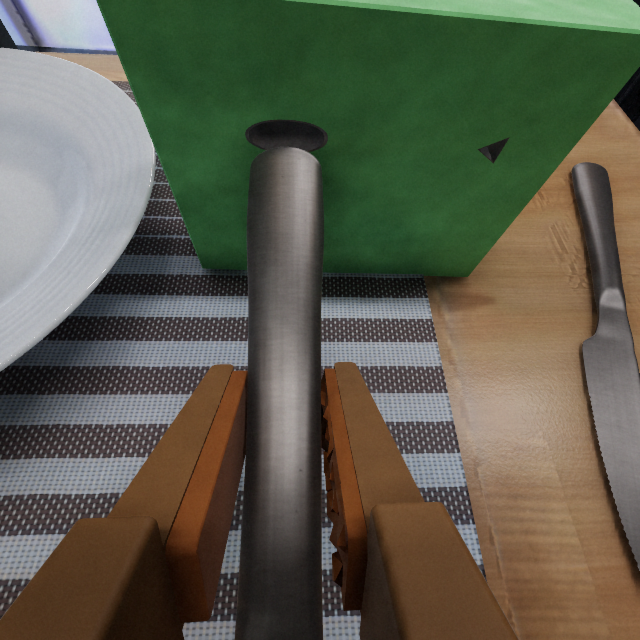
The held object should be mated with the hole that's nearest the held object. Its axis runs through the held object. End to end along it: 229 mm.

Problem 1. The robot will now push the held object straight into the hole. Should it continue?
Yes. It's lined up and straight, so push it straight in.
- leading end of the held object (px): x=286, y=150
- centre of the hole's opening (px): x=286, y=137
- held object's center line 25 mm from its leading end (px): x=285, y=213
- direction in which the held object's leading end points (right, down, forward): [-0.03, -0.88, 0.47]
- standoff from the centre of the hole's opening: 7.2 mm
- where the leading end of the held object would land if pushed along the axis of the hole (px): x=287, y=135
